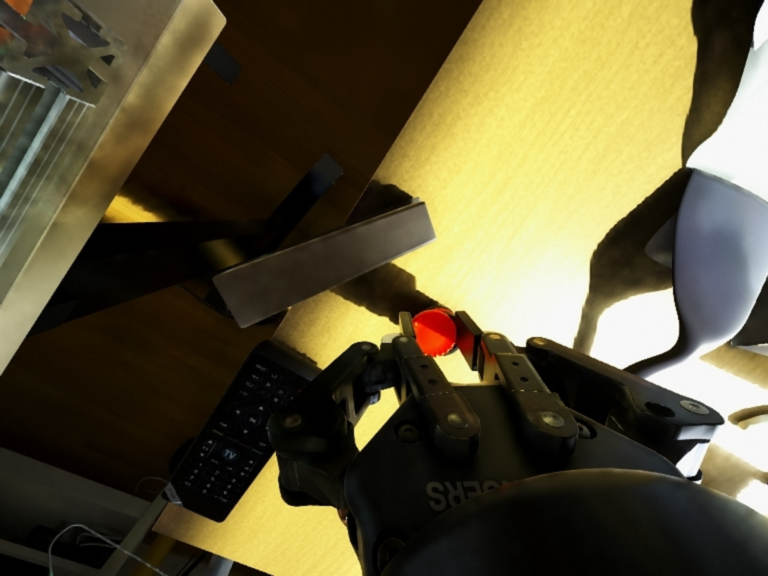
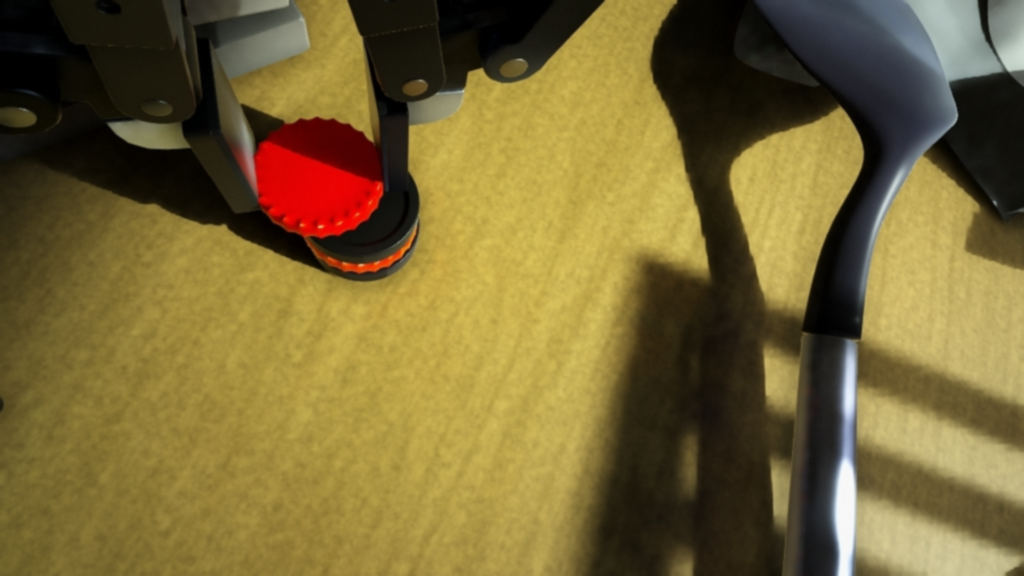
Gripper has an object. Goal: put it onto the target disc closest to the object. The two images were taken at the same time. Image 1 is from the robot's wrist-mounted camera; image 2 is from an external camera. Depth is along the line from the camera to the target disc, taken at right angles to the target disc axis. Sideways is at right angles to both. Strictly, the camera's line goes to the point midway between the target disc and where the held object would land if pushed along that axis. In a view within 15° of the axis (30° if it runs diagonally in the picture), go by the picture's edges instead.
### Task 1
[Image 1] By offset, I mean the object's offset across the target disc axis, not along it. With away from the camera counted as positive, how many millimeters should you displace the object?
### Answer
8 mm
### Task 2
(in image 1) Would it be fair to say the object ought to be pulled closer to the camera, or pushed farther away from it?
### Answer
pushed
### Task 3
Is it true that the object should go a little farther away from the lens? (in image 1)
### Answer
Yes
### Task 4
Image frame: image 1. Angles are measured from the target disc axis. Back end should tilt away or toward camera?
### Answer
away
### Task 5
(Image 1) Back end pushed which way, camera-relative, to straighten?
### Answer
Away from the camera.
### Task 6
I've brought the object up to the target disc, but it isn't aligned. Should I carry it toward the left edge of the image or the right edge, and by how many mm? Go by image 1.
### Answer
The right edge, 6 mm
